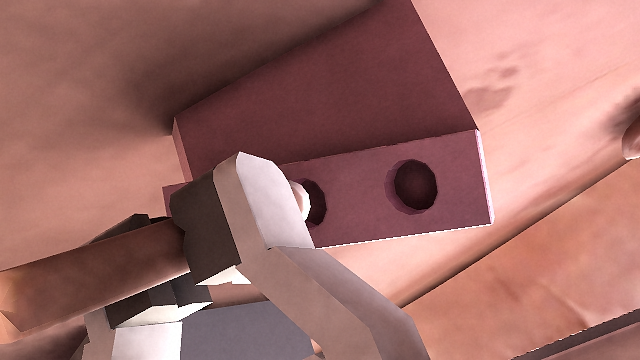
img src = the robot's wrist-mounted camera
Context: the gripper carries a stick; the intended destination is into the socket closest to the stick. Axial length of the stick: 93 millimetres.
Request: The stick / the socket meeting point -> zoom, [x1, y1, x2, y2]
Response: [240, 130, 360, 250]
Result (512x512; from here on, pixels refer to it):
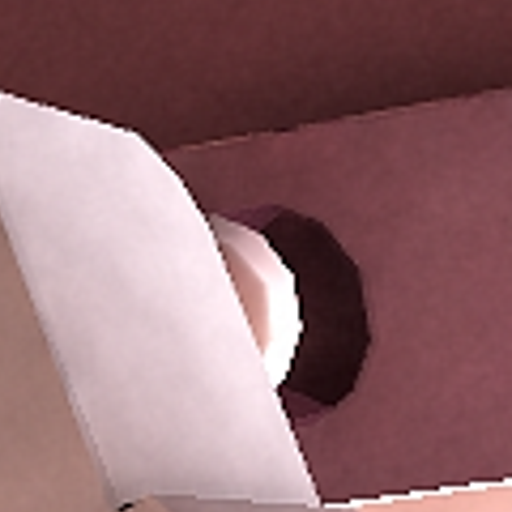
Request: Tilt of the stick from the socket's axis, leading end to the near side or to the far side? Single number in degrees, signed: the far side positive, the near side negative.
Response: -3.3
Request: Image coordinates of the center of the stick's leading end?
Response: (208, 316)
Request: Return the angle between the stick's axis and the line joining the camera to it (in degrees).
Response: 23.2 degrees
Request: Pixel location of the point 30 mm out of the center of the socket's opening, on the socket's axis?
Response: (88, 361)
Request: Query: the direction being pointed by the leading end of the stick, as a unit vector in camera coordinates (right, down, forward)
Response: [0.34, -0.04, 0.94]
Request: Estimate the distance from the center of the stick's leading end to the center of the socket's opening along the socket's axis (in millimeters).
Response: 11.3 mm
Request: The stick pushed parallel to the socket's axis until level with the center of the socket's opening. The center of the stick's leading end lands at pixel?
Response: (267, 303)
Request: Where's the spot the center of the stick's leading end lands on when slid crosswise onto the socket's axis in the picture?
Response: (207, 332)
